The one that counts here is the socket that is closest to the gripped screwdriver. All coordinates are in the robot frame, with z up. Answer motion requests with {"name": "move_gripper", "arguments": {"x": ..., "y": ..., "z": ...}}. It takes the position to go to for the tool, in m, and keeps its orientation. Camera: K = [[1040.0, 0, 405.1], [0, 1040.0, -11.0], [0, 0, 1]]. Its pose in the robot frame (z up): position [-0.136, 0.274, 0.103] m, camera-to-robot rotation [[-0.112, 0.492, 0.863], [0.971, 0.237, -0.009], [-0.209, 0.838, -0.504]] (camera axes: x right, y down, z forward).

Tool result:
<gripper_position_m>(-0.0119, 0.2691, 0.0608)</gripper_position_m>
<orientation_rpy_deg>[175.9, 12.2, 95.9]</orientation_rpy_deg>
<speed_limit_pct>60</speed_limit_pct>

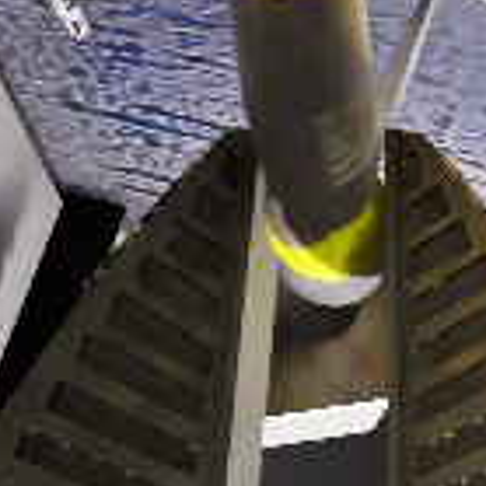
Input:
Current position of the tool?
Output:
(-0.0119, 0.2691, 0.0608)
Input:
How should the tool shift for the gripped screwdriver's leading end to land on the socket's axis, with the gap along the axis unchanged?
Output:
{"name": "move_gripper", "arguments": {"x": -0.0119, "y": 0.2660, "z": 0.0639}}
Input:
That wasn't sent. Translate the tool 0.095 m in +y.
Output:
{"name": "move_gripper", "arguments": {"x": -0.0119, "y": 0.3641, "z": 0.0608}}
